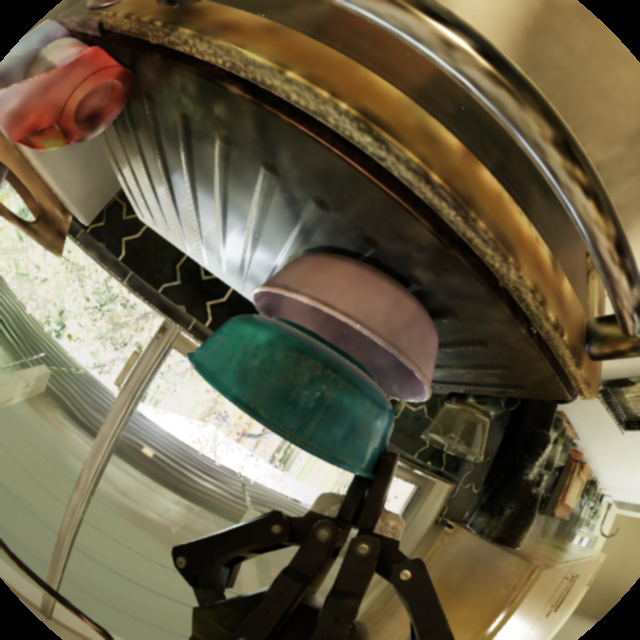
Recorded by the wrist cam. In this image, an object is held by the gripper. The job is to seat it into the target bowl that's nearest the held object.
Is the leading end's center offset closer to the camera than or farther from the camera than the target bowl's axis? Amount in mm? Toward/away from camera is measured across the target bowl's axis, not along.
Can't tell exactly from this view: somewhere between 13.0 mm closer and 2.0 mm closer. A closer look or another angle would help.

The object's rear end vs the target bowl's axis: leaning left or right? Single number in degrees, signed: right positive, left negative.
-1

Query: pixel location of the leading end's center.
[323, 353]

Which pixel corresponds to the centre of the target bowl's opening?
[335, 352]

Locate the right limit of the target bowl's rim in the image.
[416, 399]

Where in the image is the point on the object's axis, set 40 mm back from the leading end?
[283, 415]

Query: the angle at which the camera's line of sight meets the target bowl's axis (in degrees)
77°

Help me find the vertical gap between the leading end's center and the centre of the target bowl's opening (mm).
5.6 mm

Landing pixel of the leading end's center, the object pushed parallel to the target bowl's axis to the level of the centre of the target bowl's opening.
[328, 344]
